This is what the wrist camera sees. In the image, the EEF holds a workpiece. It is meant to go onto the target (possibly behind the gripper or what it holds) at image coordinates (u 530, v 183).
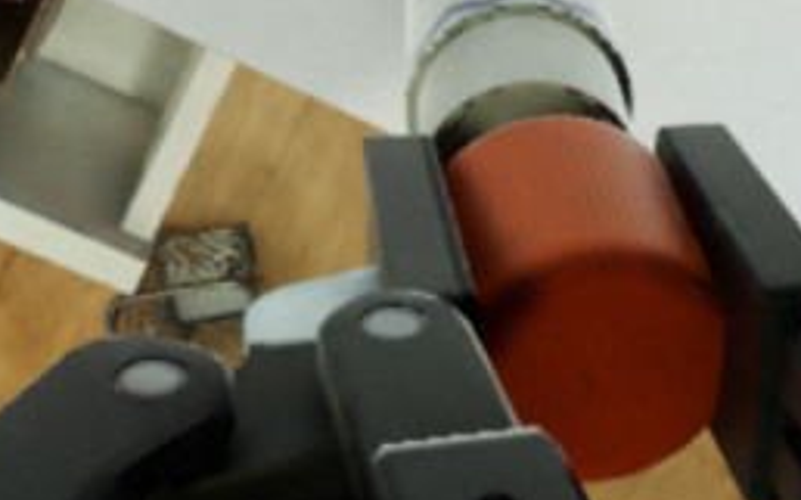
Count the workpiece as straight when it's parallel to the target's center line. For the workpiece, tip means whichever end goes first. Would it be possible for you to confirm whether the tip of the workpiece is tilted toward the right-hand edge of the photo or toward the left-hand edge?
It is tilted toward the left-hand edge.
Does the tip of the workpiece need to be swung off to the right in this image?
Yes.
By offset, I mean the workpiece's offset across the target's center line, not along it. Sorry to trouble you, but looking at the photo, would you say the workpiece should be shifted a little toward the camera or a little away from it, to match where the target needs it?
toward
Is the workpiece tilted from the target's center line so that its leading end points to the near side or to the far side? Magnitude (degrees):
Near side, 6.1 degrees
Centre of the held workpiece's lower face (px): [546, 230]
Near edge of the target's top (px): [513, 81]
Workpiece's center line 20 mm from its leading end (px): [585, 347]
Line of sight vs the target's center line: 26.3 degrees
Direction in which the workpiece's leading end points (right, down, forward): [-0.05, -0.48, 0.87]
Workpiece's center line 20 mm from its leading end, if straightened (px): [563, 331]
